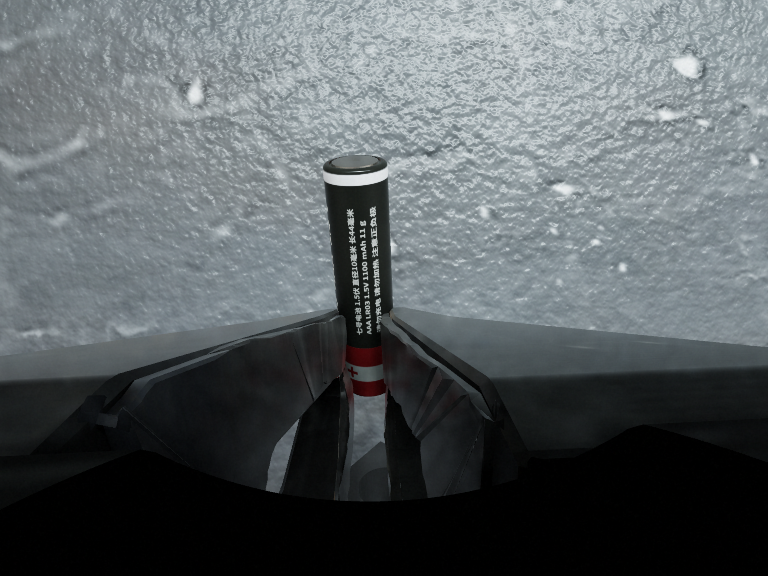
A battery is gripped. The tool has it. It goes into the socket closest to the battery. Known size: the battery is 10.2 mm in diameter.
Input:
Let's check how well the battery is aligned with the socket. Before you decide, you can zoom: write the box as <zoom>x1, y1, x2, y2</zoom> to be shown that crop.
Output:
<zoom>170, 120, 620, 570</zoom>
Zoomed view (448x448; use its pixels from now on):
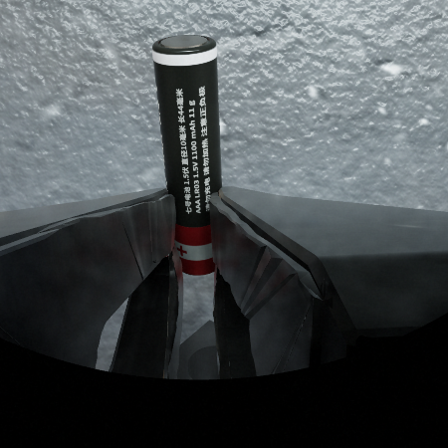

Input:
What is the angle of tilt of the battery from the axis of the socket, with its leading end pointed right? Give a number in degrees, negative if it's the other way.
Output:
0

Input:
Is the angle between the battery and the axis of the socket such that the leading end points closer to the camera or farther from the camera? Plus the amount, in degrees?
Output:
7° farther

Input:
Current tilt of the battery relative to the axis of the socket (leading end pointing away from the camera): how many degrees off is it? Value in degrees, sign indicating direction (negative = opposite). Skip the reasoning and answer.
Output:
7

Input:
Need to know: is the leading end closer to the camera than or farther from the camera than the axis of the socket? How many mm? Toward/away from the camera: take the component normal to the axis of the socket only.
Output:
2 mm closer

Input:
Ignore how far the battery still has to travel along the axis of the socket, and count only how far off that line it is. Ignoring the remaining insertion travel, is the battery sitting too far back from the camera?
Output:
No.

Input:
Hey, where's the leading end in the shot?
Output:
(199, 264)

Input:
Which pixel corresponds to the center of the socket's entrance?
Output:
(214, 365)

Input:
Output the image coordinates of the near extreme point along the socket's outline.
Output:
(215, 386)

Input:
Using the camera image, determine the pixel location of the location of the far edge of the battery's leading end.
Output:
(199, 249)

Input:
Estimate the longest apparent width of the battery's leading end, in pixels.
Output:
50

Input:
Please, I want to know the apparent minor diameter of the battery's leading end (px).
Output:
32

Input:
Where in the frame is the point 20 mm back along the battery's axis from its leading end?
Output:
(193, 177)

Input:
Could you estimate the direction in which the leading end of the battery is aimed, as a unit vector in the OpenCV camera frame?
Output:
[0.04, 0.88, 0.47]

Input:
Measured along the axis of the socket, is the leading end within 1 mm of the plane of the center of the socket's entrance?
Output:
No

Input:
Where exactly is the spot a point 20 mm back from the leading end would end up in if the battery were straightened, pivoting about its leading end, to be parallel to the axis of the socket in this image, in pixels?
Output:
(194, 171)

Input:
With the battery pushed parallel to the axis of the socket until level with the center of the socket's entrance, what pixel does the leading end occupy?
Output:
(206, 372)

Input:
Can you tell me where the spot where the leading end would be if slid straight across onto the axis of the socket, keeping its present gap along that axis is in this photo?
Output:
(208, 258)
